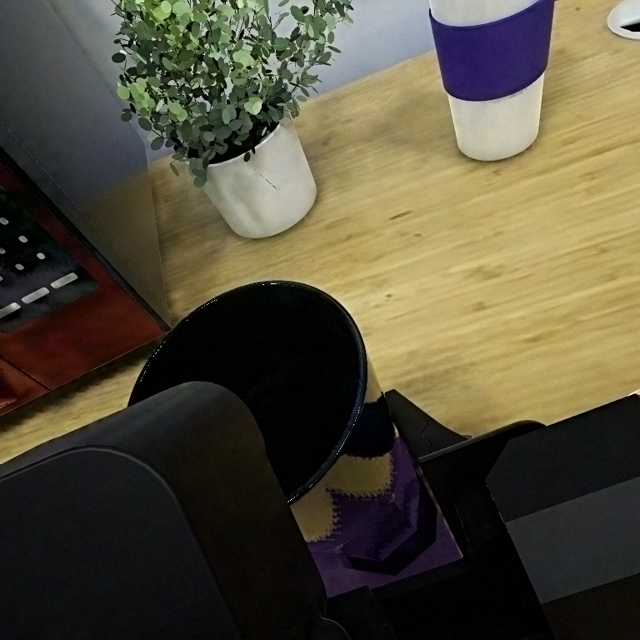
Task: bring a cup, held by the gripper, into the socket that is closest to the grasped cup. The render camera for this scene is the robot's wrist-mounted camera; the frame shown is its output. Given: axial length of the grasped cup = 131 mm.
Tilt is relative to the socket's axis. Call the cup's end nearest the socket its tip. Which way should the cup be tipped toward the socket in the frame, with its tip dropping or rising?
dropping
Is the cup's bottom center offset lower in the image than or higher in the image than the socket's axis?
higher
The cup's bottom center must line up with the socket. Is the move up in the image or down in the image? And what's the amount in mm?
2.4 mm down
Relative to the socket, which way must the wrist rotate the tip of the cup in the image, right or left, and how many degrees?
Left, 3 degrees
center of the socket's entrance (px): (377, 508)
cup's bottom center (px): (367, 502)
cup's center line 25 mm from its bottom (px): (352, 488)
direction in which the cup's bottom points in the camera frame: [0.36, 0.53, 0.77]
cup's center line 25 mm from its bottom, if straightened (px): (354, 486)
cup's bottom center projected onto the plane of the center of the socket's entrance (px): (368, 504)
